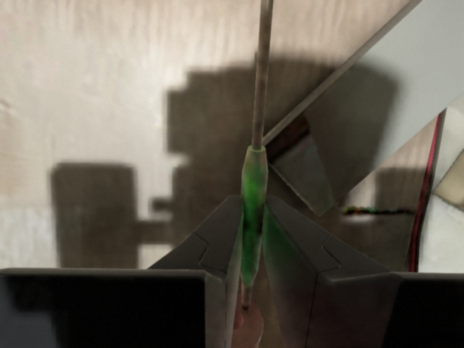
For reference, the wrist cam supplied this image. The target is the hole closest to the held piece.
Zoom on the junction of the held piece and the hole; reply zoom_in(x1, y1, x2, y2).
zoom_in(200, 248, 300, 348)
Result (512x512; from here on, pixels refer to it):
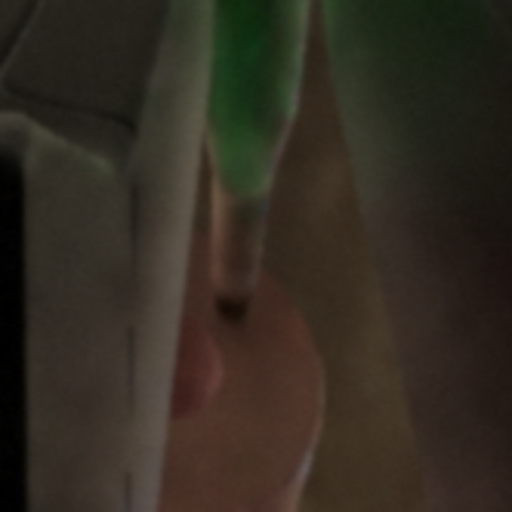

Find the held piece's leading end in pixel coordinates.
(231, 309)

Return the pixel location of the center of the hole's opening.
(155, 359)

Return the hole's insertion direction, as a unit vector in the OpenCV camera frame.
[-0.15, 0.87, 0.48]

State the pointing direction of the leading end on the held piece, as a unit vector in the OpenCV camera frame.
[-0.03, 0.87, 0.49]

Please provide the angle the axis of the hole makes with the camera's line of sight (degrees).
38°

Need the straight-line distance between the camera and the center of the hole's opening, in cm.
13.8 cm

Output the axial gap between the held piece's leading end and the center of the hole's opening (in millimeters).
1.2 mm

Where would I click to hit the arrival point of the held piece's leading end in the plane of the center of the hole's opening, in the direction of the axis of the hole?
(229, 319)

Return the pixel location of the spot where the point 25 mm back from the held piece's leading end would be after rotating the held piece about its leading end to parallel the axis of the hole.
(291, 75)

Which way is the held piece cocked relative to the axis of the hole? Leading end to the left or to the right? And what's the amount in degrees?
Right, 7°

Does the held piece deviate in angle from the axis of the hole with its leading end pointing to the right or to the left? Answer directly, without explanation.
Right

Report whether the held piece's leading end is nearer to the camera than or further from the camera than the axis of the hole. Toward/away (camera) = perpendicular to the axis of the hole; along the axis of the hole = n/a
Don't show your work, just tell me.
Further

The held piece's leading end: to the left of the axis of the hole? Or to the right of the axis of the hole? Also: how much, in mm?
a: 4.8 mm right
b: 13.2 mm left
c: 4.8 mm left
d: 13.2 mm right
a

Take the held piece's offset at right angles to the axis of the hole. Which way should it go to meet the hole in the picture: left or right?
Left

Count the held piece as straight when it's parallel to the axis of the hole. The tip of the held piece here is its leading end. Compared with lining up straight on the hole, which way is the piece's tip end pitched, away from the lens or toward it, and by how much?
Away from the lens, 2°

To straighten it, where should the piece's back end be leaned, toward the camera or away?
It should be leaned away from the camera.
